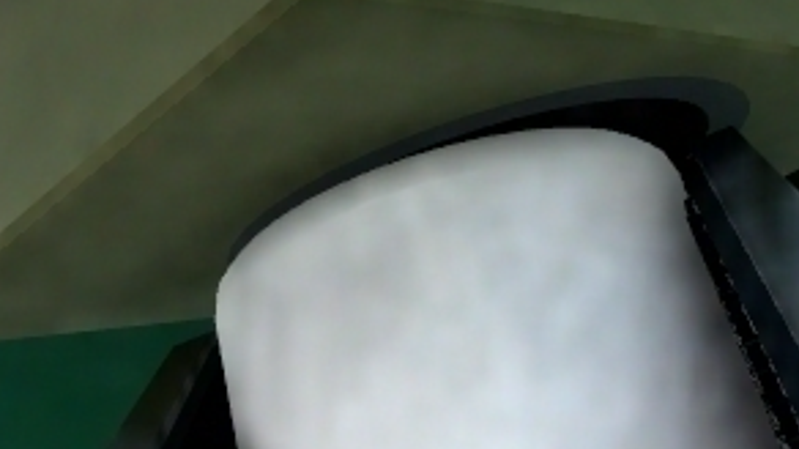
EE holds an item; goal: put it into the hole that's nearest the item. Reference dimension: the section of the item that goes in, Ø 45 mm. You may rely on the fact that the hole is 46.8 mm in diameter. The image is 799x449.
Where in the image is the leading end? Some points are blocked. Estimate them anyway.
(447, 226)

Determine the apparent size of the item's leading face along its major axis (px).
461

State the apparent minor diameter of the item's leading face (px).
151

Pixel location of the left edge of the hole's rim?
(277, 264)

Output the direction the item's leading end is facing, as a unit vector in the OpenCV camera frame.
[-0.28, -0.83, 0.49]

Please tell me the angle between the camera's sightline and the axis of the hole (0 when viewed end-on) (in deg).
75.4

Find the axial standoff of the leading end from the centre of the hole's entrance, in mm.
3.7

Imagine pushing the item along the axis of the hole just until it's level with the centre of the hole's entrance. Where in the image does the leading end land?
(437, 190)

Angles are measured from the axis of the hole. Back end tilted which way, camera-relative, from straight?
Toward the camera.

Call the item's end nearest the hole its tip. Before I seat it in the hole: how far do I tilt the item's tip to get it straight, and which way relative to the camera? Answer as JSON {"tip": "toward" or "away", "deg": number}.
{"tip": "toward", "deg": 4.6}

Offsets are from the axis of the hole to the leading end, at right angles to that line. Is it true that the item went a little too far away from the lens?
No

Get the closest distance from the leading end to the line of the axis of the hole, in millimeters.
10.5
